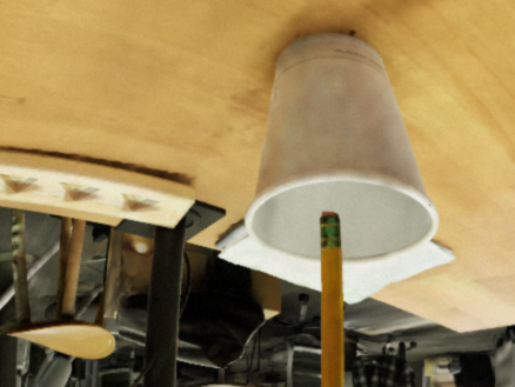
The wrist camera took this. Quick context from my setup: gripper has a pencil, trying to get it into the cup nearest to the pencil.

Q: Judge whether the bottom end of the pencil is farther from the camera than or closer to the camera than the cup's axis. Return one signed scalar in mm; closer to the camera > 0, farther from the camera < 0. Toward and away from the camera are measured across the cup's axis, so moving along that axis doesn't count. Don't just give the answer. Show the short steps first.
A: Leading end at [329, 211], cup at [341, 229]
Gap along the axis ≈ 0.1 mm
Pushed straight in, it lands at [329, 211]
Its miss has a component of 17.6 px closer to the camera
Scale that way ≈ 1.03 px/mm
Offset = 17.6 / 1.03 = 17.1 mm
Final answer: +17.1

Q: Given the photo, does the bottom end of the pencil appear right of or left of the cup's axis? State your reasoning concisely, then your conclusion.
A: Leading end at [329, 211], cup at [341, 229]
Gap along the axis ≈ 0.1 mm
Pushed straight in, it lands at [329, 211]
Its miss has a component of 11.4 px left
Scale that way ≈ 2.27 px/mm
Offset = 11.4 / 2.27 = 5.0 mm
Final answer: Left

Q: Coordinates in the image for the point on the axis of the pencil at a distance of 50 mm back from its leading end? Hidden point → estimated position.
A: [332, 322]
